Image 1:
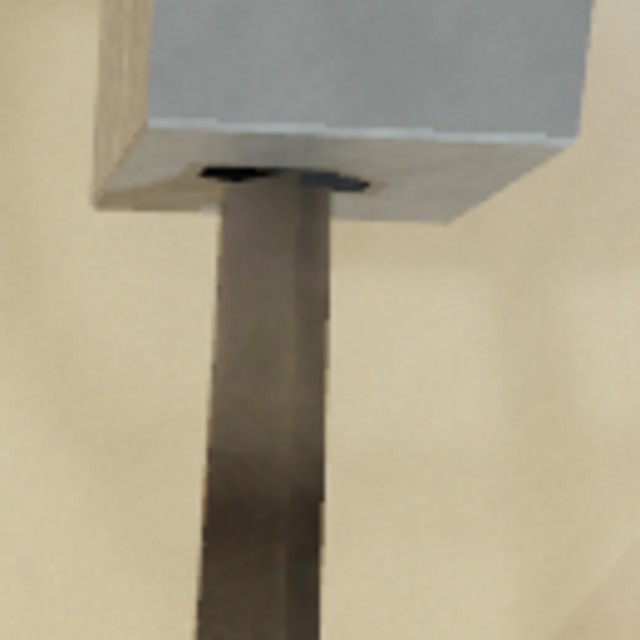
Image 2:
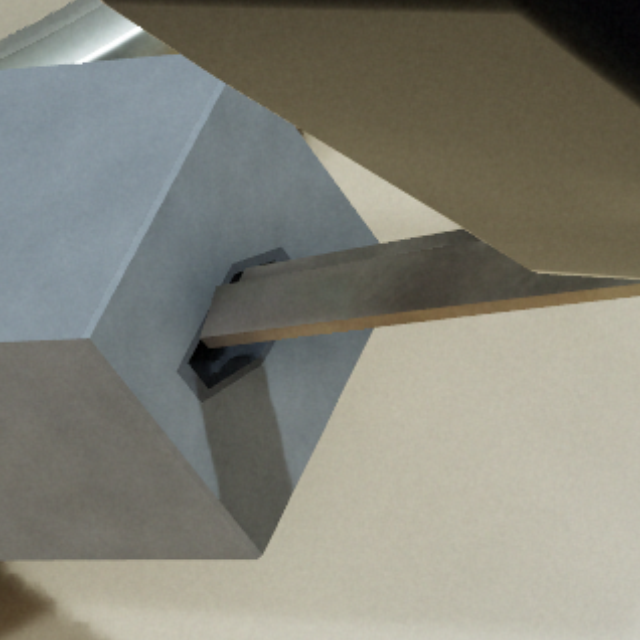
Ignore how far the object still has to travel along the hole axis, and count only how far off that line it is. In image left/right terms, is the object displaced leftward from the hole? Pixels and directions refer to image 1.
Yes
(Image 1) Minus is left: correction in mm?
0.6 mm
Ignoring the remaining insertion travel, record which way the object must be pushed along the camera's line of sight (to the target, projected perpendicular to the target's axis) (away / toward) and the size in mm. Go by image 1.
Away, 3.9 mm
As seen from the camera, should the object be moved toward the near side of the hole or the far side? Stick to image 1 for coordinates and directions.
far
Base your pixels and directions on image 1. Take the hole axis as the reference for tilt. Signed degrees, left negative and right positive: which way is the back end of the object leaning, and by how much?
+3°
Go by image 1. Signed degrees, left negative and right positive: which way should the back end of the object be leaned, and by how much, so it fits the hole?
-3°
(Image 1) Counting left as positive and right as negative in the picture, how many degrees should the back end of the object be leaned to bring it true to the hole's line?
3°
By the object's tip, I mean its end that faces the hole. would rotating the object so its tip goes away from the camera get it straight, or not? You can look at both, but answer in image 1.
no
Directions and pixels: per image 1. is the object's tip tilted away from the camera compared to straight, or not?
yes
